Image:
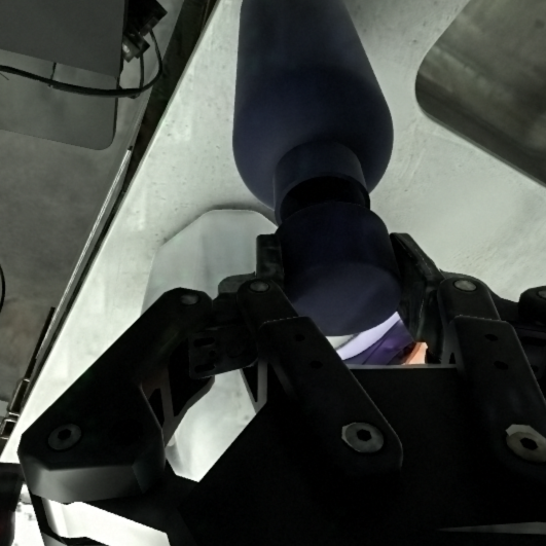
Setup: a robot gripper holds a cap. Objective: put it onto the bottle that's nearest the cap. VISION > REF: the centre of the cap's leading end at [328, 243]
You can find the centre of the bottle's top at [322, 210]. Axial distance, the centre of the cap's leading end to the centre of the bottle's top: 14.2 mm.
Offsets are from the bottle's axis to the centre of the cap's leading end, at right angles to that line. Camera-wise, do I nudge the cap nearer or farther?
nearer

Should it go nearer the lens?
Yes

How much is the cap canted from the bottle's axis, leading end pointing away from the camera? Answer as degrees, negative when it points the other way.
-3.1

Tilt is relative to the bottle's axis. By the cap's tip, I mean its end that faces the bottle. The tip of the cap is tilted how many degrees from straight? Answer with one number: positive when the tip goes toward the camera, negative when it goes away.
+3.1°
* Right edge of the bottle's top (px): [371, 202]
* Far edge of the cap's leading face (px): [334, 278]
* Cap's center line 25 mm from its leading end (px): [337, 298]
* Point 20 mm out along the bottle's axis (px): [327, 247]
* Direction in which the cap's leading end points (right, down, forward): [0.01, -0.74, 0.68]
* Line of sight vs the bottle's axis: 40.5°
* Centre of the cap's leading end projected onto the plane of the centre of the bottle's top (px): [324, 218]
